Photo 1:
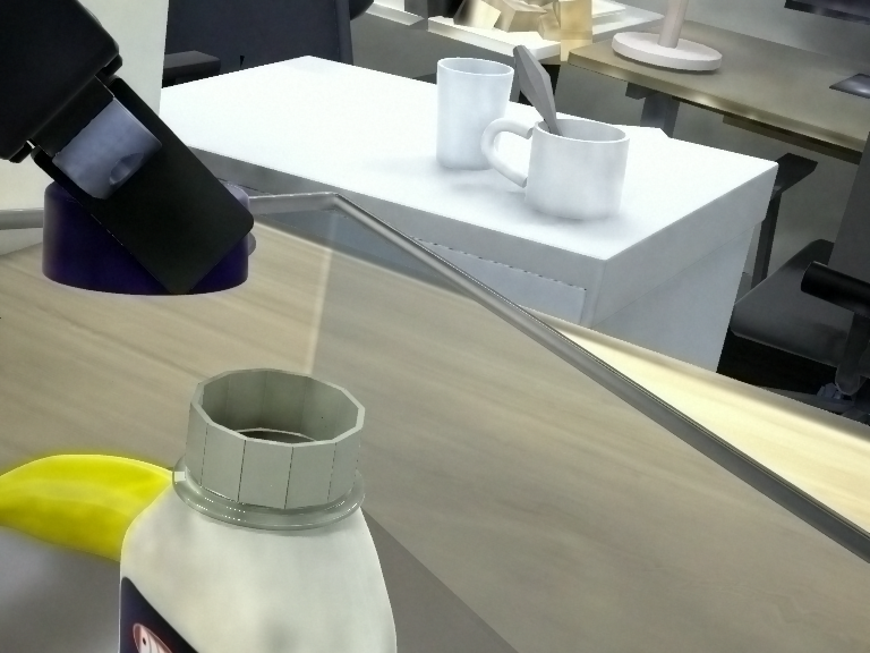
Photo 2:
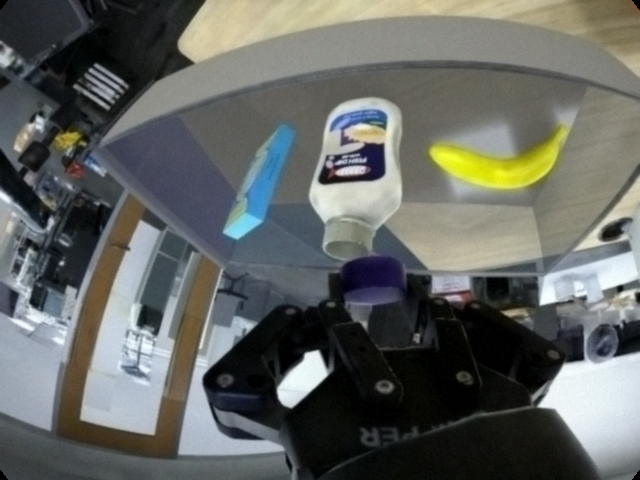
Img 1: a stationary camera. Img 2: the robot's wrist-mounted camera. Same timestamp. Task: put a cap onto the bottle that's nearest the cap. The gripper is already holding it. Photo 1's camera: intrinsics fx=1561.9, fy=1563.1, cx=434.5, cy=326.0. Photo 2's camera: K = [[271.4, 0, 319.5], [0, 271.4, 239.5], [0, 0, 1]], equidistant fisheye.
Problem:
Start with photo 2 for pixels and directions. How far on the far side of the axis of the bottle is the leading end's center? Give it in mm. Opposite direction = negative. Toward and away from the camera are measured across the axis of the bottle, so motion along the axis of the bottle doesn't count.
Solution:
-25.6

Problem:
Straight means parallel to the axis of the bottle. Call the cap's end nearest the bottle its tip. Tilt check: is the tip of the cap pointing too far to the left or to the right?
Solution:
left

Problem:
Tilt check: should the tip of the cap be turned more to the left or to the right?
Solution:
right
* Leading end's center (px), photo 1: [145, 273]
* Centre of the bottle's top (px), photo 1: [279, 405]
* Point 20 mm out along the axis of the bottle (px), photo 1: [290, 316]
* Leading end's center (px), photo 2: [371, 269]
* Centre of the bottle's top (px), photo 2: [346, 251]
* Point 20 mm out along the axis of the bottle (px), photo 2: [342, 276]
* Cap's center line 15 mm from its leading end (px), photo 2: [373, 292]
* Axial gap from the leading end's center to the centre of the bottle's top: 22.0 mm
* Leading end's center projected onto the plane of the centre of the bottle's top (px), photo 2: [374, 237]
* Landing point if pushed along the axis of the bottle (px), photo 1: [137, 371]
